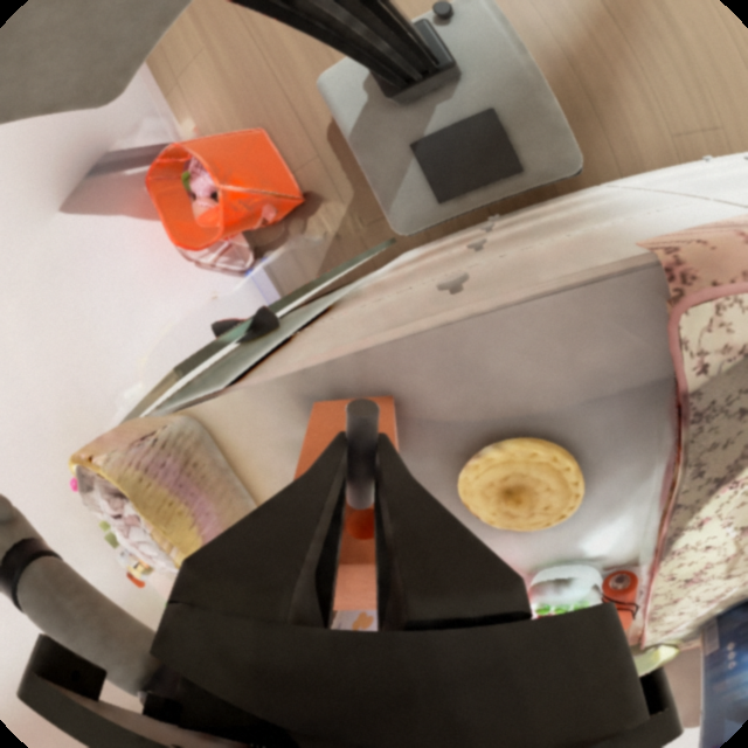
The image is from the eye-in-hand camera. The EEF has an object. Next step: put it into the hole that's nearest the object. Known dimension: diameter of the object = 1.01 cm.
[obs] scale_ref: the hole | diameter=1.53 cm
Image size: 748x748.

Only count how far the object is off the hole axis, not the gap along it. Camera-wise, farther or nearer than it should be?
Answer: Farther
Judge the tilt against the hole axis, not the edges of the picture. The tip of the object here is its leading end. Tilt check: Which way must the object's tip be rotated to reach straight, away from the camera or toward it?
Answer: The tip must be rotated 3° toward the camera.
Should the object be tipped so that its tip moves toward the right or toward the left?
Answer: Its tip should move toward the right.
